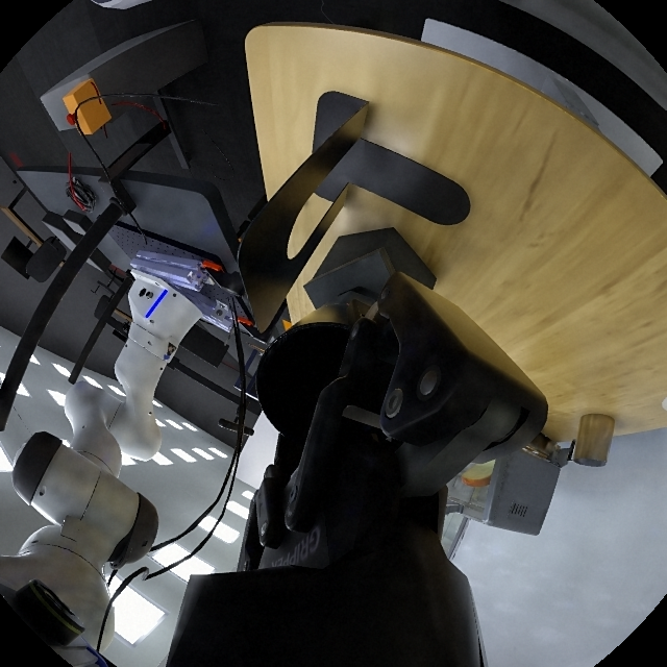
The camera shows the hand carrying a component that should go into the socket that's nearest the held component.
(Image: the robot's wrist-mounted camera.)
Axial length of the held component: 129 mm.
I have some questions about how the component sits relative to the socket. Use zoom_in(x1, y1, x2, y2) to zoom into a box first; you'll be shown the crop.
zoom_in(260, 260, 450, 450)
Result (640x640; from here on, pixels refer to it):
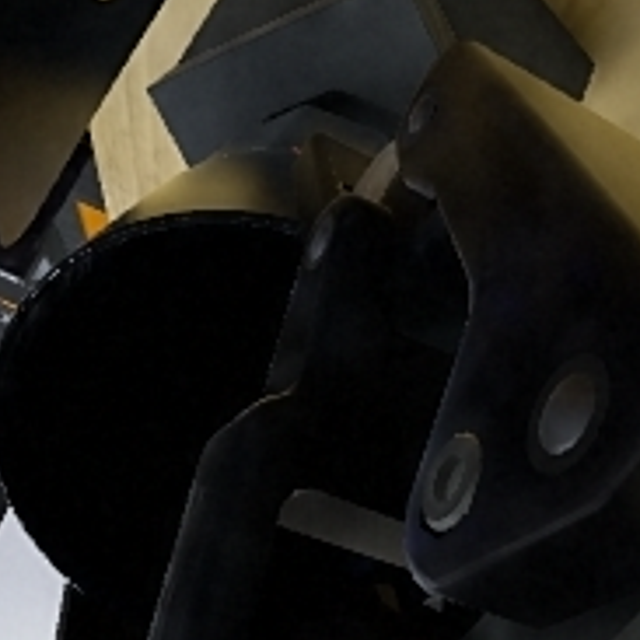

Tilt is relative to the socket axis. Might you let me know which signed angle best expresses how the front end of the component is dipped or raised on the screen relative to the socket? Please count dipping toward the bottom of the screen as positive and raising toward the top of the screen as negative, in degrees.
+8.8°

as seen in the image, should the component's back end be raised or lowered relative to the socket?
it should be lowered.

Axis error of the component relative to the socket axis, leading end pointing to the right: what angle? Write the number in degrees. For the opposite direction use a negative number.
-9.8

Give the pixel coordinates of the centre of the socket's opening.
(342, 189)

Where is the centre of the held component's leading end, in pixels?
(312, 207)

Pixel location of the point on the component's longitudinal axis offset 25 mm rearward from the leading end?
(303, 237)

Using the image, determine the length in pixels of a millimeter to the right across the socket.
3.5

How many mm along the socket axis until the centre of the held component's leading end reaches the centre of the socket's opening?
16.2 mm

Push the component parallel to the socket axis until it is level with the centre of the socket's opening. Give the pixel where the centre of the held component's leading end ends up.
(327, 183)

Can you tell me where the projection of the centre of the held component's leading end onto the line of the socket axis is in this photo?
(328, 213)
